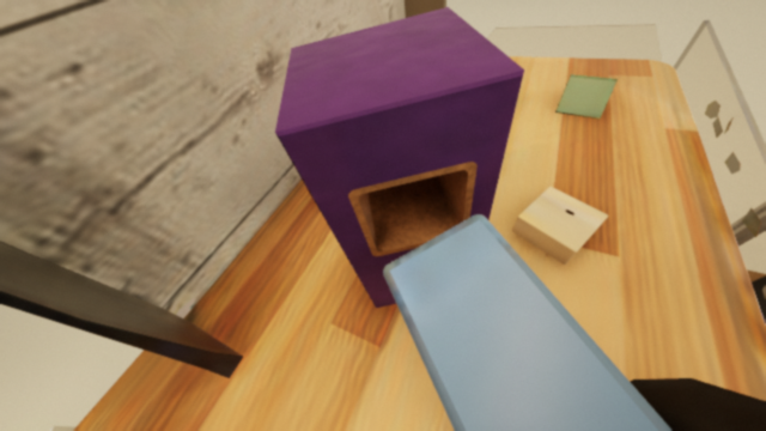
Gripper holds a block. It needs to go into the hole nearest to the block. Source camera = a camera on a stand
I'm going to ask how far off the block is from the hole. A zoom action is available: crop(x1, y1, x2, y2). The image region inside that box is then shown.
crop(250, 51, 630, 431)
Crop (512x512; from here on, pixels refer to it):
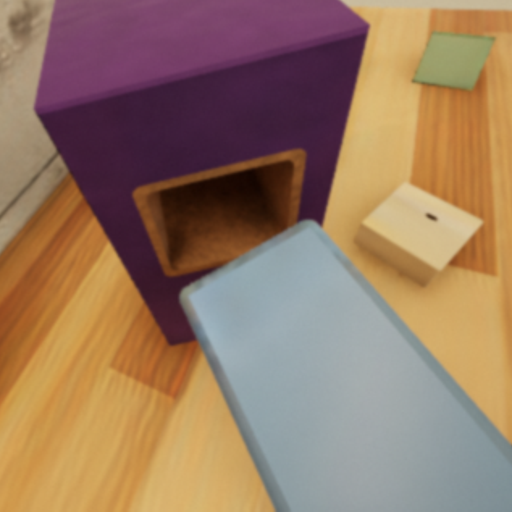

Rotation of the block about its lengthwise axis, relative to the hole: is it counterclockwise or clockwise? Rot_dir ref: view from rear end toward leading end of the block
Counterclockwise

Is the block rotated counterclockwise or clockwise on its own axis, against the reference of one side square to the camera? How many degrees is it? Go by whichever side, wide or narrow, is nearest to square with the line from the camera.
Clockwise, 4.1 deg

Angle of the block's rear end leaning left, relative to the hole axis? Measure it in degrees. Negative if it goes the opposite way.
-13.3

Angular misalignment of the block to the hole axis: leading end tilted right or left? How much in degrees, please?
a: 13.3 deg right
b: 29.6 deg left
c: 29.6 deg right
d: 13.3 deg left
d

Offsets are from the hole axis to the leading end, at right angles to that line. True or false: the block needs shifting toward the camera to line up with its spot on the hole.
True

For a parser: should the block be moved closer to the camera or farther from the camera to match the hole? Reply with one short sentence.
It should be moved closer to the camera.
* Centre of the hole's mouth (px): (224, 223)
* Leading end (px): (252, 279)
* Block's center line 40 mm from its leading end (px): (396, 506)
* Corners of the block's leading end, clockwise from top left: (173, 289), (310, 211), (312, 272), (211, 328)
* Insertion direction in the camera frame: [-0.15, -0.76, 0.63]

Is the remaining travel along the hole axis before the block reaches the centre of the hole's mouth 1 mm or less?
No
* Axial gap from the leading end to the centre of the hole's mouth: 12.7 mm
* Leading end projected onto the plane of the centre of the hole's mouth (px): (237, 232)
